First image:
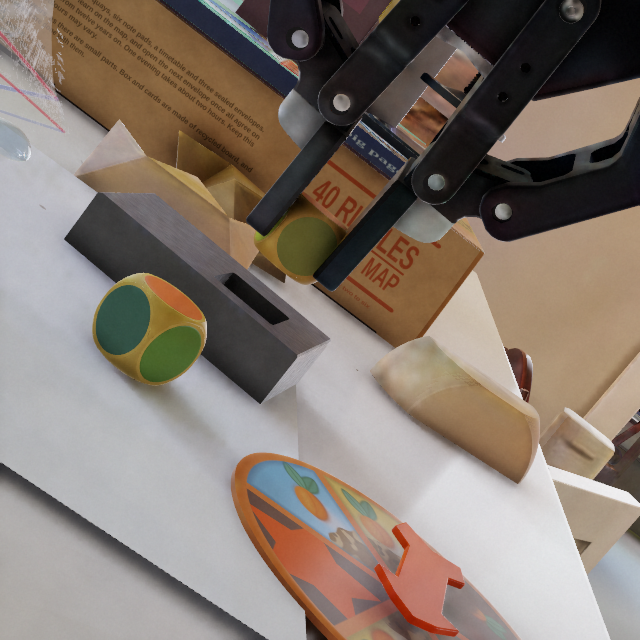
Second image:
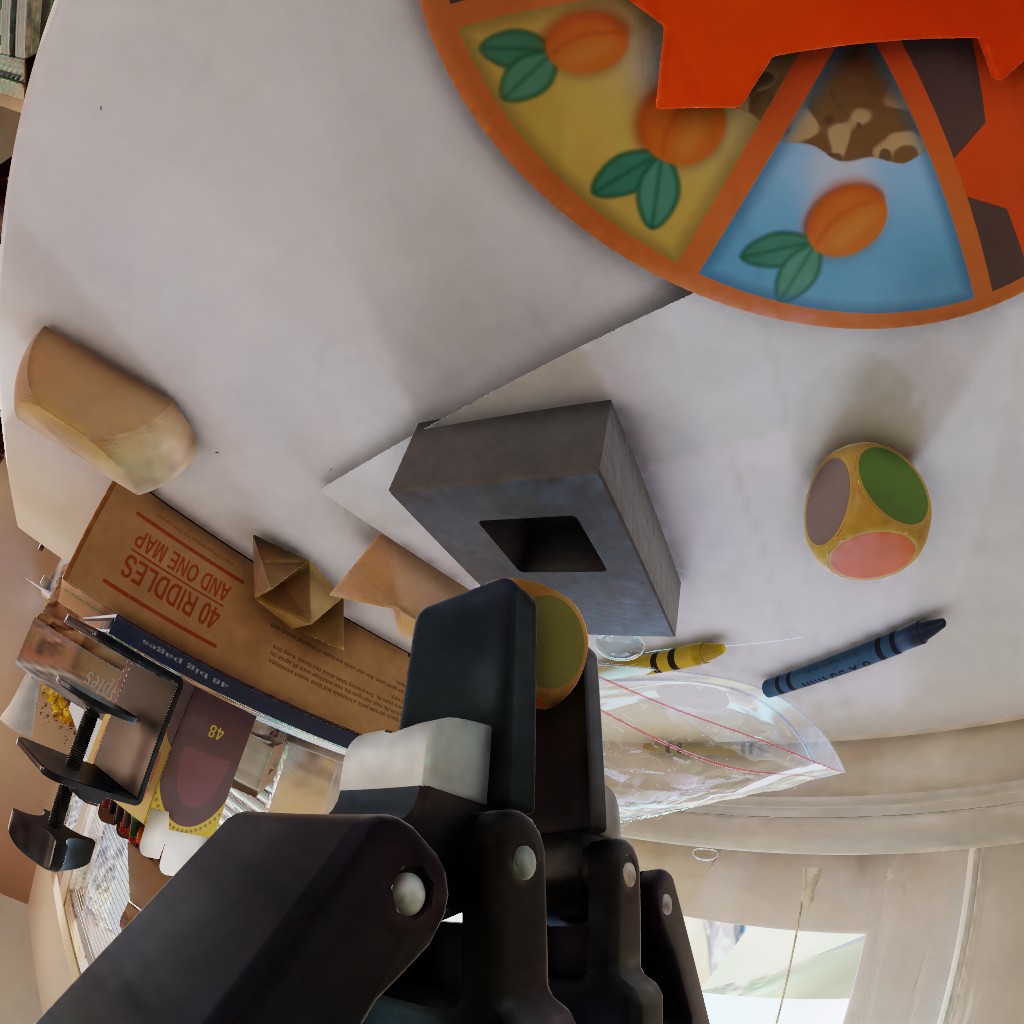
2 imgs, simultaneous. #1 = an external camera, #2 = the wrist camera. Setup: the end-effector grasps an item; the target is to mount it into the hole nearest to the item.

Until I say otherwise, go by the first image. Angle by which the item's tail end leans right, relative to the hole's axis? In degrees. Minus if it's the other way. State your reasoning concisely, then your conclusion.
Leading end at (279, 263)
10 mm back along its center line: (302, 235)
If it were straight, that would be at (301, 235)
The difference has a component of 1.3 px right
At about 3.65 px/mm, that's 1.3 / 3.65 = 0.4 mm
Its tail end leans asin(0.4 / 10) = 2° that way, so its leading end points left
=> 2
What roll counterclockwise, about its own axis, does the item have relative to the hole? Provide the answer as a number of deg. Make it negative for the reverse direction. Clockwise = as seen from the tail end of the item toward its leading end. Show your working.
Across its leading end, its midline runs from (252, 243) to (305, 283)
Matched to the hole, that would run from (253, 241) to (305, 286)
So it's rolled about 26° counterclockwise
=> 26
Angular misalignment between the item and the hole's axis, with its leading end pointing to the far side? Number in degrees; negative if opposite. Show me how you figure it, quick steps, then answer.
If it were straight, the item would be seen about 79° from end-on
It's seen about 82° from end-on
Its tail end leans 82 - 79 = 3° to the far side, so its leading end points to the near side
=> -3
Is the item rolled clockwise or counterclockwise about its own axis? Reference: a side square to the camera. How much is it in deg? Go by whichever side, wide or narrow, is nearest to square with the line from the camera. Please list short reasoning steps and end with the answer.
Across its leading end, its midline runs from (252, 243) to (305, 283)
Square to the camera, that would run from (252, 241) to (305, 285)
So it's rolled about 17° counterclockwise
=> counterclockwise, 17°
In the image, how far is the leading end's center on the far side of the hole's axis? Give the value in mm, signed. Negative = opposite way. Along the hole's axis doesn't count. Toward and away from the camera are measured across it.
0.1
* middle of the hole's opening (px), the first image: (252, 298)
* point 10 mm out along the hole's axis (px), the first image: (274, 270)
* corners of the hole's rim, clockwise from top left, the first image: (212, 276), (233, 272), (290, 318), (272, 325)
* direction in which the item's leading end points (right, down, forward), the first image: [-0.64, 0.75, 0.15]
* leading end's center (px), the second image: (531, 600)
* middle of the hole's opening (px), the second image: (544, 547)
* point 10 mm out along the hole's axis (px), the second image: (534, 590)
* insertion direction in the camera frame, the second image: [0.23, -0.82, 0.52]
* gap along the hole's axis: 12.3 mm
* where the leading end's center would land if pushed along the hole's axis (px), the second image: (544, 547)
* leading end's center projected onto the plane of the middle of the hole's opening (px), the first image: (252, 297)
